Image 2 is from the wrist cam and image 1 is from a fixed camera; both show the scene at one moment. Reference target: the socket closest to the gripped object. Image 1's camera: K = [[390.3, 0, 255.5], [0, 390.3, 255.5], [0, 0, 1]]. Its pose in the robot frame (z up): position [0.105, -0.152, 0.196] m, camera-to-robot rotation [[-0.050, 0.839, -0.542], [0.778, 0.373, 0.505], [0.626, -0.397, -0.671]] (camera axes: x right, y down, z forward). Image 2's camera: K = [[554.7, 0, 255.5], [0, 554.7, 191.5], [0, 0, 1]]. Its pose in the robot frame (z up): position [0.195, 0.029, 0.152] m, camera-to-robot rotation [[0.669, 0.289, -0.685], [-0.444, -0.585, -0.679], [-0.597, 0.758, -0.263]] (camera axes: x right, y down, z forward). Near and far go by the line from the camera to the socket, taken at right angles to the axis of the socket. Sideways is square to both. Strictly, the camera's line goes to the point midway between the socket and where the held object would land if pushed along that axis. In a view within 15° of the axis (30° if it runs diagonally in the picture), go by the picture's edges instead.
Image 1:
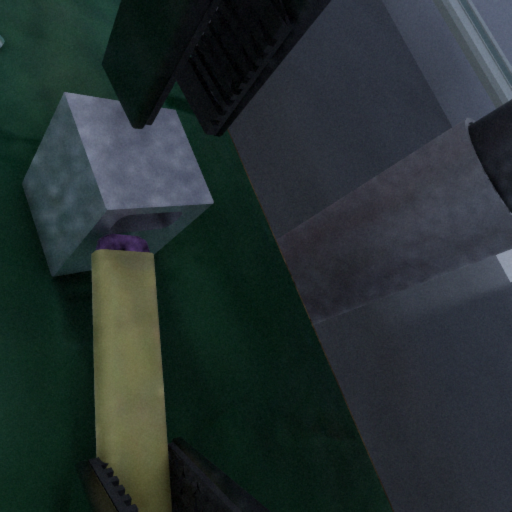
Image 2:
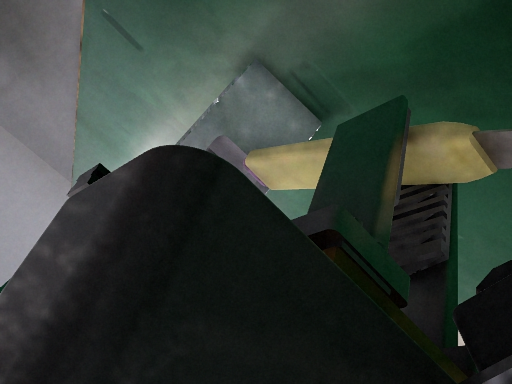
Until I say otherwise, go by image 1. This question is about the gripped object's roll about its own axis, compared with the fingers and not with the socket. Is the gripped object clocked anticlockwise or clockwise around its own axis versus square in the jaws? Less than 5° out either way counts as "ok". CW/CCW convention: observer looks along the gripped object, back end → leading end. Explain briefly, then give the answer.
Across its leading end, its midline runs from [98, 234] to [145, 239]
Square in the fingers, that would run from [98, 234] to [145, 239]
So it's rolled about 0°
So: ok
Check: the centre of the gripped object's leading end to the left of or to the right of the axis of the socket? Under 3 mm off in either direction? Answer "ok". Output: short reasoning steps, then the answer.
Leading end at [122, 237], socket at [147, 222]
Gap along the axis ≈ 3.0 mm
Pushed straight in, it lands at [119, 228]
Its miss has a component of 28.0 px to the left
Scale that way ≈ 3.08 px/mm
Offset = 28.0 / 3.08 = 9.1 mm
So: left
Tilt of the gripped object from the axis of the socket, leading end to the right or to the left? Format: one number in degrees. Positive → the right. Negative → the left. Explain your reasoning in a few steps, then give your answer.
Leading end at [122, 237]
50 mm back along its center line: [130, 396]
If it were straight, that would be at [175, 383]
The difference has a component of 46.7 px to the left
At about 3.52 px/mm, that's 46.7 / 3.52 = 13.3 mm
Its back end leans asin(13.3 / 50) = 15° that way, so its leading end points to the right
So: 15
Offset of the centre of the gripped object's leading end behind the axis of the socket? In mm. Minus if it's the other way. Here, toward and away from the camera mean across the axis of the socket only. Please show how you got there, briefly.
Image 1: leading end at [122, 237], socket at [147, 222]
Image 2: leading end at [255, 170], socket at [233, 163]
Let g be the gap along the axis, d the offset away from image 1's camera, and s the offset to the right in image 1
s ≈ -9.1 mm
In image 1 it looks 2.0 mm out along the axis: 0.94 g + 0.35 d + 0.01 s = 2.0
In image 2 it looks 6.8 mm across the axis (down is positive): -0.83 d - 0.55 s = 6.8
Solving: g = 3.0 mm, d = -2.2 mm
So: -2.2
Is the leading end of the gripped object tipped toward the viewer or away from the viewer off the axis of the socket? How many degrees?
away, 1°
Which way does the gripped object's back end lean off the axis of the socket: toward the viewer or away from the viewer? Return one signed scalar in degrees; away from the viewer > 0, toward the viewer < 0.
-1
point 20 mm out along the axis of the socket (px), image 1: [167, 275]
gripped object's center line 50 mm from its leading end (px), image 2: [335, 163]
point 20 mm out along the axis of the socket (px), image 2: [247, 156]
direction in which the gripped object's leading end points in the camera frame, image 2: [-0.55, 0.02, 0.83]
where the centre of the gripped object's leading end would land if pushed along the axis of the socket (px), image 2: [253, 171]
